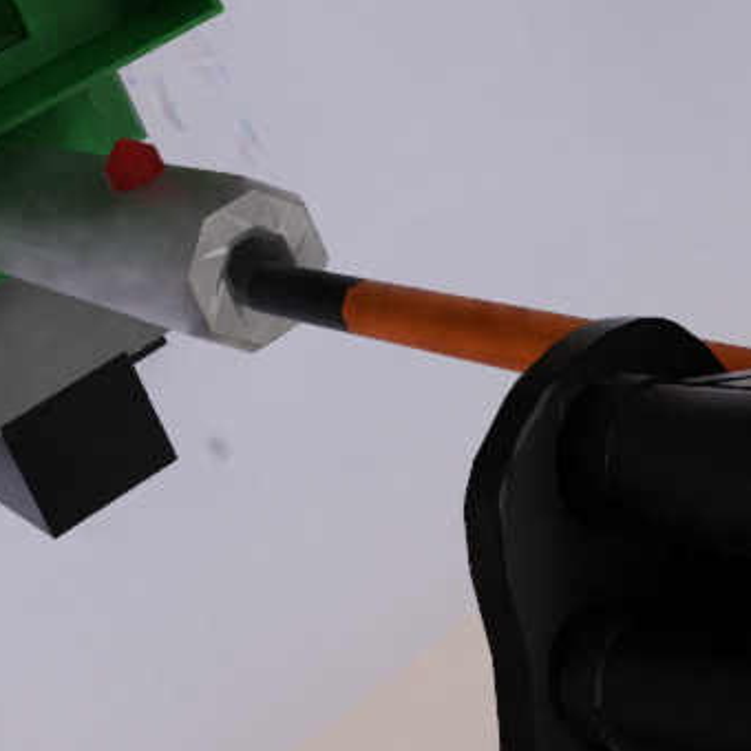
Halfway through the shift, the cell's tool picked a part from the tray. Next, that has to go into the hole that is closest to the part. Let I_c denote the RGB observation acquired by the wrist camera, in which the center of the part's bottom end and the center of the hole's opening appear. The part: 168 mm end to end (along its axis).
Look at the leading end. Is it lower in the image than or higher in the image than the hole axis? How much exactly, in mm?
Lower, 2.5 mm

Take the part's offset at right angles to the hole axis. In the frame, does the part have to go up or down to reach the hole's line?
It has to go up in the frame.

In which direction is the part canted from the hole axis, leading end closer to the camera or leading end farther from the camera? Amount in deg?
Closer, 1.5°

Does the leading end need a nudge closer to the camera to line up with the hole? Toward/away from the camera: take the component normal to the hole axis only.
No

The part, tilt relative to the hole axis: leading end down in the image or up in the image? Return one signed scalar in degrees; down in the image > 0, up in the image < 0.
1.5
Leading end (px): [258, 285]
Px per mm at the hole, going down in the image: 7.1
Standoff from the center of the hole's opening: 5.8 mm
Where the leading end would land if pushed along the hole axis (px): [239, 281]
